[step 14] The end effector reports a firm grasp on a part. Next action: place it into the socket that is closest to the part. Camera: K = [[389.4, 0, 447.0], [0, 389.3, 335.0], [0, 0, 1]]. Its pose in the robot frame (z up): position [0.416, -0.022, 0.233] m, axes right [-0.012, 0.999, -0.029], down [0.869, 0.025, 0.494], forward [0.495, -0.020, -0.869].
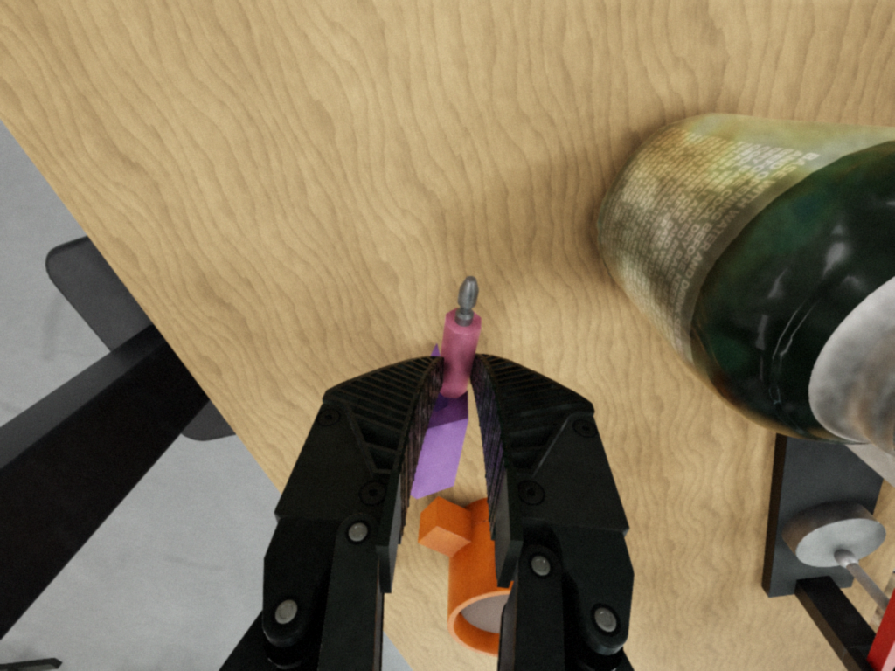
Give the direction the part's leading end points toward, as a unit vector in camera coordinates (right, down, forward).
[-0.10, 0.66, 0.75]
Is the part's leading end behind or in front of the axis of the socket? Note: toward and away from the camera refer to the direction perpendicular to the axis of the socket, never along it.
behind
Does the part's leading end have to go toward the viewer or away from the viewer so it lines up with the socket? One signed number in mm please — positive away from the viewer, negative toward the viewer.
-7.1
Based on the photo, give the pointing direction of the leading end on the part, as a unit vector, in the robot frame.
[0.94, -0.10, -0.32]
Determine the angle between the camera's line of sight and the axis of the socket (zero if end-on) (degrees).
51
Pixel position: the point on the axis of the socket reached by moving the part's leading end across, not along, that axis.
(431, 393)
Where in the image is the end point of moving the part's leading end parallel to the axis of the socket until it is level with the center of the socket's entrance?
(450, 390)
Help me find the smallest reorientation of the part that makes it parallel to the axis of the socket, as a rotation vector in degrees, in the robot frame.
[-2, -19, -2]
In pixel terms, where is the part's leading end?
(451, 385)
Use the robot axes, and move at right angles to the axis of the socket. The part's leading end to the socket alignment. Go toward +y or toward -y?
-y
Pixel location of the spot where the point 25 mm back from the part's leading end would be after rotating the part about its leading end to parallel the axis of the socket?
(461, 331)
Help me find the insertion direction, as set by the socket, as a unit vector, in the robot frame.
[0.99, -0.13, 0.00]
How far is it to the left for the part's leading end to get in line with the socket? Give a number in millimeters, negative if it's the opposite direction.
7.1
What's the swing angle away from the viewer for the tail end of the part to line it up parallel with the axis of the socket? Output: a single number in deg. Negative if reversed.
19
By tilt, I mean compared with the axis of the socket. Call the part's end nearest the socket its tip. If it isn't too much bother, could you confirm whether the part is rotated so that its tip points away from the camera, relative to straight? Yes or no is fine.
Yes
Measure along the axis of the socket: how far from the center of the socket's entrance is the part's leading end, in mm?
2.6 mm
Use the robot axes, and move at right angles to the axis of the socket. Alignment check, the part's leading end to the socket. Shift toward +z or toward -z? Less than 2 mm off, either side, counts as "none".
+z
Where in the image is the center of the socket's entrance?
(430, 398)
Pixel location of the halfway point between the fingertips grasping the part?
(455, 357)
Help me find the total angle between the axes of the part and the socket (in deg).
19
